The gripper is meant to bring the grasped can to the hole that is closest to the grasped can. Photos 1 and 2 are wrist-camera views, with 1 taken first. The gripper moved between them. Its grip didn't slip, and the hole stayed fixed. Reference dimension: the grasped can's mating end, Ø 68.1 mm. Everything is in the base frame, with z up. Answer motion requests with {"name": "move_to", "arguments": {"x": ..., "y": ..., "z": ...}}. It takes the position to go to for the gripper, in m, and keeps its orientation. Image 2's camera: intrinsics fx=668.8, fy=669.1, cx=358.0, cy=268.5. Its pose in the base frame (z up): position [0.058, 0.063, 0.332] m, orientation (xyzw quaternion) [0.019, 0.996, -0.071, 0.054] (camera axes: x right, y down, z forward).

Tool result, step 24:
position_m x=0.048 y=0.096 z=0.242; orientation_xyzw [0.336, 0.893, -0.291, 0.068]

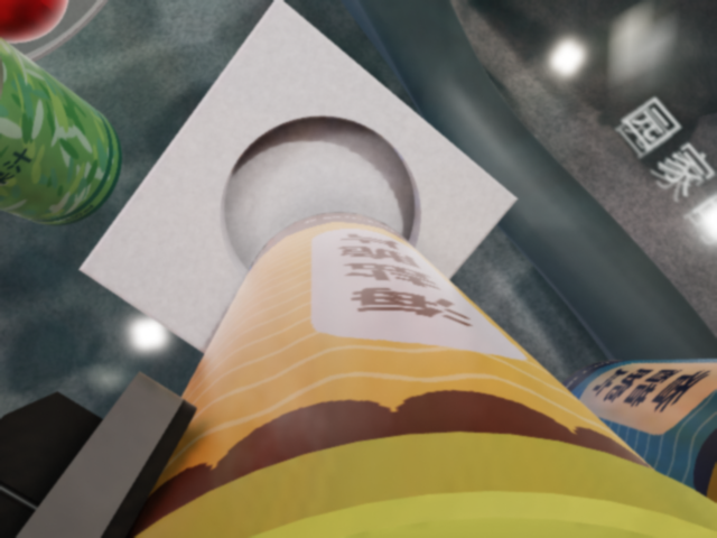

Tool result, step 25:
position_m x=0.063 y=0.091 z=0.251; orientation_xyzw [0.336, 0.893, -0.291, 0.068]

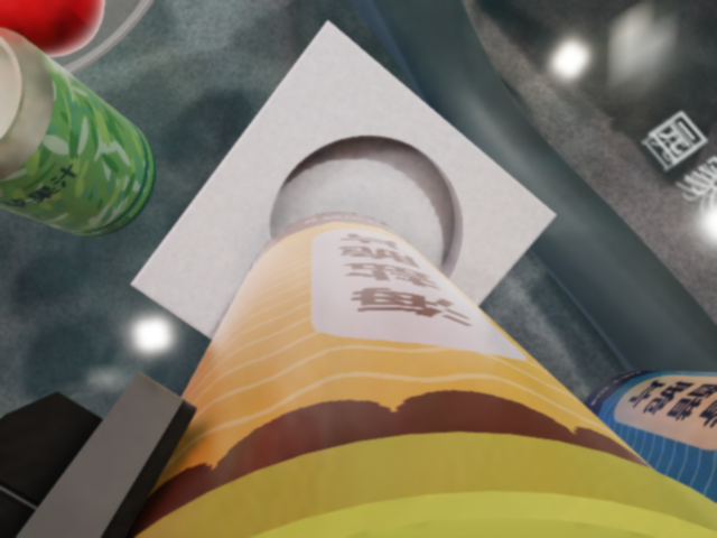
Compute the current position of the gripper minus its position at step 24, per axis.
x=0.015 y=-0.005 z=0.009

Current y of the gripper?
0.091
